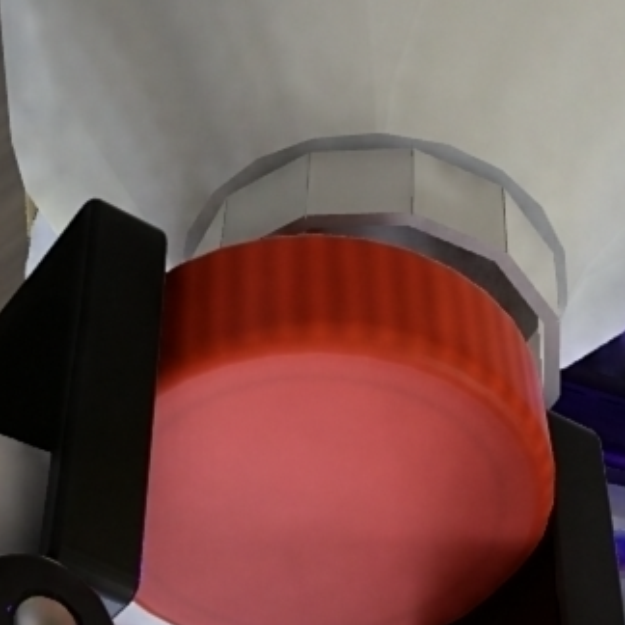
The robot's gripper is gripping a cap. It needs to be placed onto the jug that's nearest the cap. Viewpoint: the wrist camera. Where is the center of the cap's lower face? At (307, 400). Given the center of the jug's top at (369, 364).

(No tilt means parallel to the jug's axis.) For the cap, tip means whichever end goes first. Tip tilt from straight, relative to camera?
2° toward the camera.

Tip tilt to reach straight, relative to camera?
2° away from the camera.

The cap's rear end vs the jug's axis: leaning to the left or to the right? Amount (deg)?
4° right

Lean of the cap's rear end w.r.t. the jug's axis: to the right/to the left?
right
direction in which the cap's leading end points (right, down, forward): [0.01, -0.64, 0.77]
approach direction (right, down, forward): [0.09, -0.60, 0.79]
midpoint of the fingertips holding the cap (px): (292, 374)
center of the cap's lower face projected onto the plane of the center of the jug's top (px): (310, 364)
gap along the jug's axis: 4.7 mm
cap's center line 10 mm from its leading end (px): (310, 486)

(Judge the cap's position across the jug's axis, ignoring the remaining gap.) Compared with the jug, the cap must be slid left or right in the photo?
Right

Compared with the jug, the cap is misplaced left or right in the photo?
Left
